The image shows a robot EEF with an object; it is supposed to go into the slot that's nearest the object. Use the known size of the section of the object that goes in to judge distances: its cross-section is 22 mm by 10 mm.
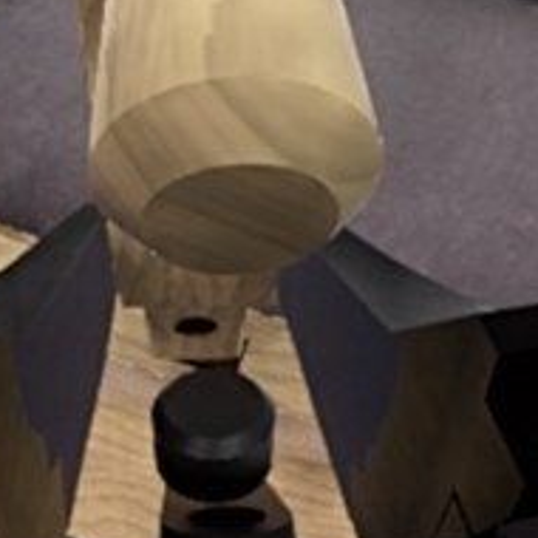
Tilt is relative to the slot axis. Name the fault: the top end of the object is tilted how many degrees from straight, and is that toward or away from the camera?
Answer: 7 degrees away from the camera

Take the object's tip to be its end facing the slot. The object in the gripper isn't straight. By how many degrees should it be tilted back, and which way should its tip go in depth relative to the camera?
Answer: 7°, tip away from the camera

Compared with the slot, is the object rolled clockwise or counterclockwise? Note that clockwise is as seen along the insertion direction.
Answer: Counterclockwise

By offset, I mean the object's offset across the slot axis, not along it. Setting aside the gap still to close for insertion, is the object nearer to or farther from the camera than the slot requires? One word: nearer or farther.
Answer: nearer

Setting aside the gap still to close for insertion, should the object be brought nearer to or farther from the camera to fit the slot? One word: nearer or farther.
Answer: farther

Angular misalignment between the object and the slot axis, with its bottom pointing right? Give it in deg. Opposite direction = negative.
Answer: -5

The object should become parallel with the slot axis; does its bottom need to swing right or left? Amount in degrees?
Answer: 5° right
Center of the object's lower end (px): (195, 342)
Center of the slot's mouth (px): (198, 346)
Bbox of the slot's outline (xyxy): [149, 314, 247, 378]
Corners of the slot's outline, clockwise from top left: (164, 314), (247, 340), (233, 378), (149, 351)
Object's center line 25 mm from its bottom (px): (195, 295)
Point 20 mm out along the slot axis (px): (193, 322)
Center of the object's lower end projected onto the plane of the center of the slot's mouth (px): (198, 356)
